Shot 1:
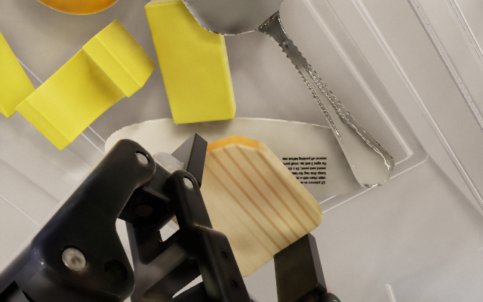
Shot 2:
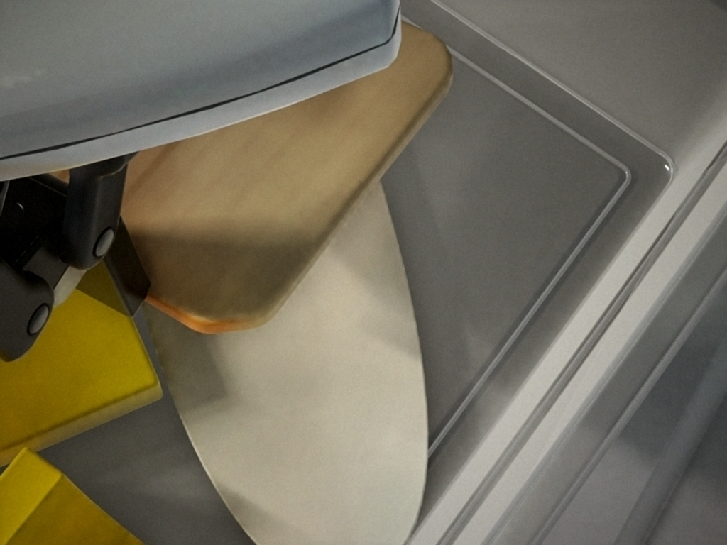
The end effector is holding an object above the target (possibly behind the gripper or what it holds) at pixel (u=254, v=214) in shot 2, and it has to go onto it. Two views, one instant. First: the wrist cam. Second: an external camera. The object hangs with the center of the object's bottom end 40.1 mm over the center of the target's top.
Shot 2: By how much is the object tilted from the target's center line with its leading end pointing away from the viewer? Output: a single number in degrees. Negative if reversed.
-1

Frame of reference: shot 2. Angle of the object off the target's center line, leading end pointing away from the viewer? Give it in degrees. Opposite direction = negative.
-1

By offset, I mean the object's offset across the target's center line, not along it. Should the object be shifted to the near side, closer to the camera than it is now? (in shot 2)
Yes

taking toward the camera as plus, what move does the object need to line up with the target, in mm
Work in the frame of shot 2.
+3.9 mm

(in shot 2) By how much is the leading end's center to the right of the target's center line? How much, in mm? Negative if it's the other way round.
-3.4
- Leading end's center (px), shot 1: [239, 201]
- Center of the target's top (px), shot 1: [238, 160]
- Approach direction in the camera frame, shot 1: [0.09, -0.53, 0.84]
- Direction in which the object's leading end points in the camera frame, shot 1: [0.07, -0.53, 0.85]
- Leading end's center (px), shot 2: [225, 132]
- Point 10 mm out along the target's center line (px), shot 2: [252, 199]
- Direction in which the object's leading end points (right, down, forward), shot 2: [0.00, 0.31, 0.95]
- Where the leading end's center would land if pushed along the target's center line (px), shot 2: [235, 198]
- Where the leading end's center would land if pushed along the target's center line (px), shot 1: [245, 156]
